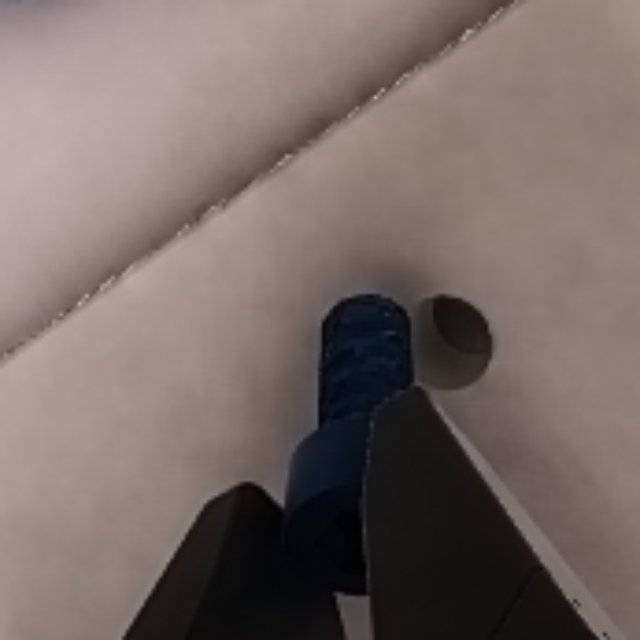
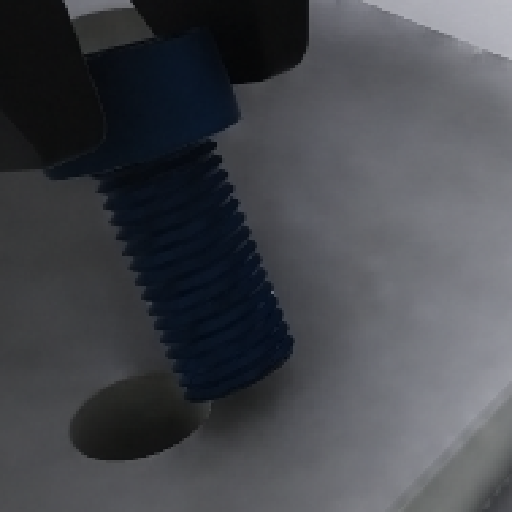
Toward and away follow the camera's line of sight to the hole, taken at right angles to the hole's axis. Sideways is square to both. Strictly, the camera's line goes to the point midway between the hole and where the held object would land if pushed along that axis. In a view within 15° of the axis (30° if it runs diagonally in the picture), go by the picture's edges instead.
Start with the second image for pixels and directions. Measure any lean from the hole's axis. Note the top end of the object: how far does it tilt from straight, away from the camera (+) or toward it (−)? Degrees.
23°
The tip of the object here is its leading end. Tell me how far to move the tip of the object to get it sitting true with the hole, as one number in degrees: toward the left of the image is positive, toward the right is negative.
17°
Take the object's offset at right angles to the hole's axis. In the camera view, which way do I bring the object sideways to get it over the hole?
To the left
